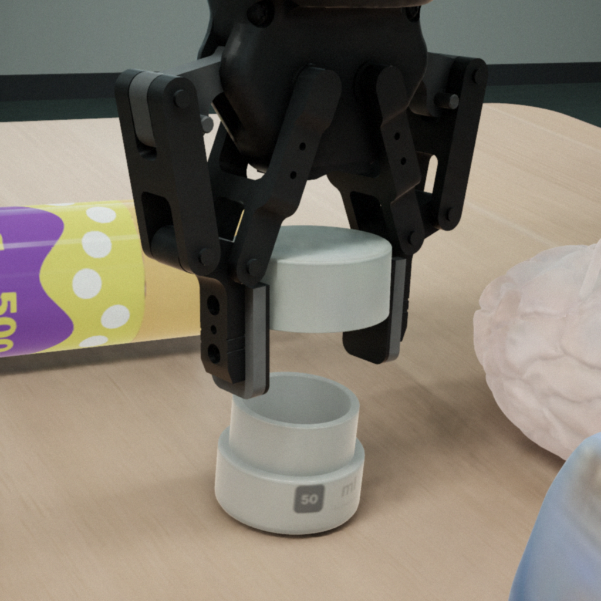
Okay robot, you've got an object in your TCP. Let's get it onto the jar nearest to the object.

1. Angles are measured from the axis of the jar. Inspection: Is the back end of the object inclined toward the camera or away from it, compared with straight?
The back end is inclined 6° away from the camera.
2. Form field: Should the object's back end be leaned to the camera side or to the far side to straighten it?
The back end should be leaned 6° to the camera side.
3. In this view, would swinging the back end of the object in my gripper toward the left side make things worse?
Yes
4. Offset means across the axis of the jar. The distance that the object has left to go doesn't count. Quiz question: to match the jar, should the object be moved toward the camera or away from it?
Away from it
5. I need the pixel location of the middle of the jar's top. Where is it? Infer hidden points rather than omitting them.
(296, 398)
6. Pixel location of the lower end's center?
(308, 309)
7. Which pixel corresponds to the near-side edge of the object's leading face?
(306, 333)
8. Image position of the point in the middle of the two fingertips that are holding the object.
(307, 363)
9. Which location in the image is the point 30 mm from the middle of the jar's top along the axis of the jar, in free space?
(303, 318)
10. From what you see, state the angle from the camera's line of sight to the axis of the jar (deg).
64
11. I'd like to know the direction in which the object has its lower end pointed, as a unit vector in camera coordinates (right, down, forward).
[-0.02, 0.96, 0.27]
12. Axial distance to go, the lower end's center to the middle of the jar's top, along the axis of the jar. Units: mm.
35.0 mm
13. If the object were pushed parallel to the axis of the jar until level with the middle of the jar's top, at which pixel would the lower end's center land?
(299, 404)
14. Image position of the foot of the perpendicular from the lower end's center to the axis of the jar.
(305, 304)
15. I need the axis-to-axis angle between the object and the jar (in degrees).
7
